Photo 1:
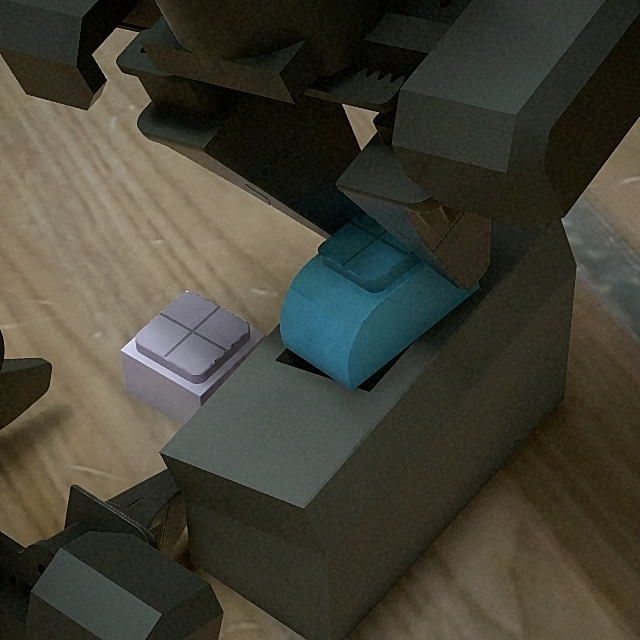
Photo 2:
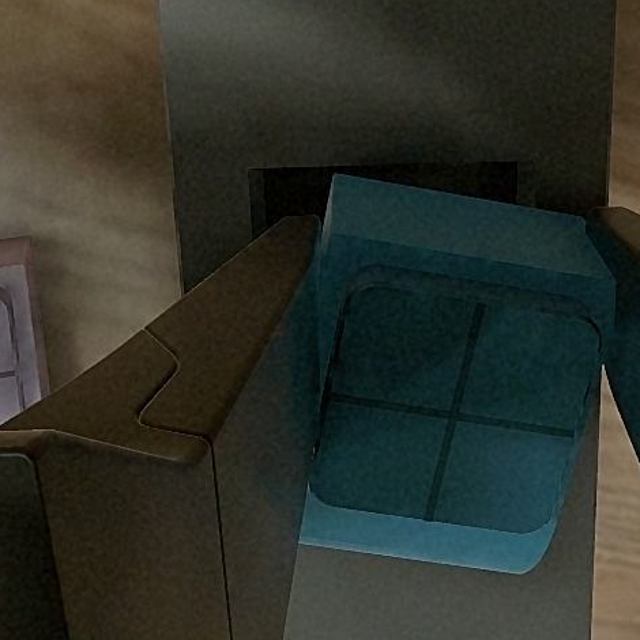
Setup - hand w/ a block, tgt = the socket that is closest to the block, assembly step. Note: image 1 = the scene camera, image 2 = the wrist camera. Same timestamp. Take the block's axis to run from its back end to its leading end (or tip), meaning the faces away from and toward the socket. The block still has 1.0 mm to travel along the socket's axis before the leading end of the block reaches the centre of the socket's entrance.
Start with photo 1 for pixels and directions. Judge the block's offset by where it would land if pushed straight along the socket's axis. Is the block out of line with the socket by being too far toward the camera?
Yes
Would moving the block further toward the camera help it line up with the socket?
No
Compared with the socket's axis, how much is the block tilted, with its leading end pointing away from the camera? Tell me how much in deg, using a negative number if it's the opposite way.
1.2
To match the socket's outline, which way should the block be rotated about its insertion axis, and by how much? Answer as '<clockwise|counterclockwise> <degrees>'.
counterclockwise 12.6
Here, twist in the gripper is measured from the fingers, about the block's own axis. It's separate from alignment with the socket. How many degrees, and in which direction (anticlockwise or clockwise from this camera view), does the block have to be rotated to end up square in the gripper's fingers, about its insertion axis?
12.4°, anticlockwise
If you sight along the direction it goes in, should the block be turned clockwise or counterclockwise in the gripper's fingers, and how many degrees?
Counterclockwise, 12.4 degrees
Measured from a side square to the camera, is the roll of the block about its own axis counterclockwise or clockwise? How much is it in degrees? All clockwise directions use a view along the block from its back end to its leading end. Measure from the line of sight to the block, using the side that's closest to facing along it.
Counterclockwise, 24.8°
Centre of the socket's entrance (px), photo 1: (377, 314)
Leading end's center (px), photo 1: (381, 317)
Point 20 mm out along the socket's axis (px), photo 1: (354, 261)
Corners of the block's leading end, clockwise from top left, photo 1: (284, 346), (409, 246), (480, 287), (352, 391)
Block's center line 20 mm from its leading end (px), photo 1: (360, 264)
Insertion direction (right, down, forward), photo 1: [0.32, 0.72, 0.61]
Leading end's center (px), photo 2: (420, 364)
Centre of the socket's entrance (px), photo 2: (396, 352)
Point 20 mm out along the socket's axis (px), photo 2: (401, 443)
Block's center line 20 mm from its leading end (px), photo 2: (433, 459)
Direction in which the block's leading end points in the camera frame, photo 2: [-0.04, -0.26, 0.96]
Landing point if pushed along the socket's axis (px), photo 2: (420, 360)
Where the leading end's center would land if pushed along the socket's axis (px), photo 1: (382, 319)
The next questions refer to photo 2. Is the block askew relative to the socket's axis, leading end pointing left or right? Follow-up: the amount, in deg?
Left, 1.1°
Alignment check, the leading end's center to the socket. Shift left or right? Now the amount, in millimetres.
Left, 3.0 mm
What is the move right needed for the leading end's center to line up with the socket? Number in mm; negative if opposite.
-3.0
